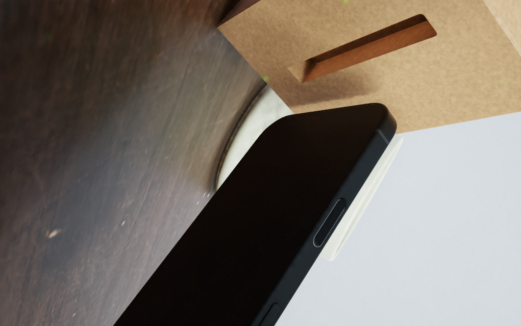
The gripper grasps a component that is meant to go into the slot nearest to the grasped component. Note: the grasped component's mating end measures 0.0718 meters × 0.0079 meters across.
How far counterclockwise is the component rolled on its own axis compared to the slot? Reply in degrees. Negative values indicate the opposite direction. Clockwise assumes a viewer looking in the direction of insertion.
-5
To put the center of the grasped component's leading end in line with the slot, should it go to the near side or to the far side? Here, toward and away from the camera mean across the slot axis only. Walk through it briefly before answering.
Leading end at [333, 114], slot at [352, 53]
Gap along the axis ≈ 8.4 mm
Pushed straight in, it lands at [343, 100]
Its miss has a component of 43.0 px to the far side
Scale that way ≈ 1.58 px/mm
Offset = 43.0 / 1.58 = 27.2 mm
Final answer: Near side
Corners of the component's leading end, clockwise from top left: [282, 114], [383, 99], [394, 115], [292, 127]
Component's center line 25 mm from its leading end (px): [301, 160]
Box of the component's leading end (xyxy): [282, 99, 394, 127]
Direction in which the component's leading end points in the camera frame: [0.54, -0.73, 0.42]
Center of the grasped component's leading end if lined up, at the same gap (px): [340, 69]
